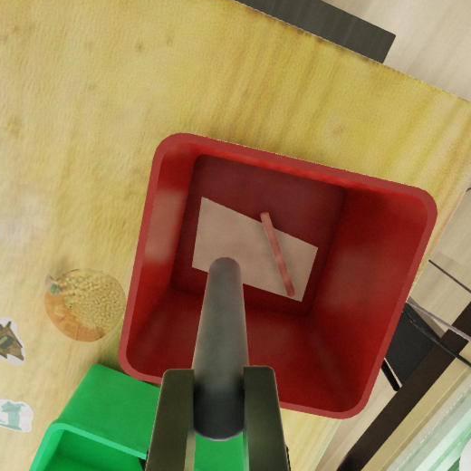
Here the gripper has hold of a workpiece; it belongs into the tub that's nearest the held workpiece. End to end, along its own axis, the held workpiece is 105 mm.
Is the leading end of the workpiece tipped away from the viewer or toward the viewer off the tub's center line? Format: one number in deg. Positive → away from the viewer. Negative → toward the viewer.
1.8

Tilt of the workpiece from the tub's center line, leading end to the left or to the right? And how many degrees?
Left, 0.3°

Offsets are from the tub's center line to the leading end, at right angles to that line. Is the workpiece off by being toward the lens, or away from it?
Toward the lens, 13.3 mm.

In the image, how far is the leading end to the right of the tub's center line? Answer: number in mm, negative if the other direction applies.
-20.7

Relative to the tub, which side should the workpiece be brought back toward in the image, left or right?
Right
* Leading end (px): (225, 271)
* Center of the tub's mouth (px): (269, 289)
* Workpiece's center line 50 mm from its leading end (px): (223, 314)
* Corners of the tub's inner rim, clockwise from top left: (166, 136), (435, 200), (354, 416), (123, 367)
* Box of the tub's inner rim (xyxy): [123, 136, 435, 416]
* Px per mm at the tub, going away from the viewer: 1.9
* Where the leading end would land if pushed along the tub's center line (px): (225, 268)
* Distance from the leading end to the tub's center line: 24.6 mm
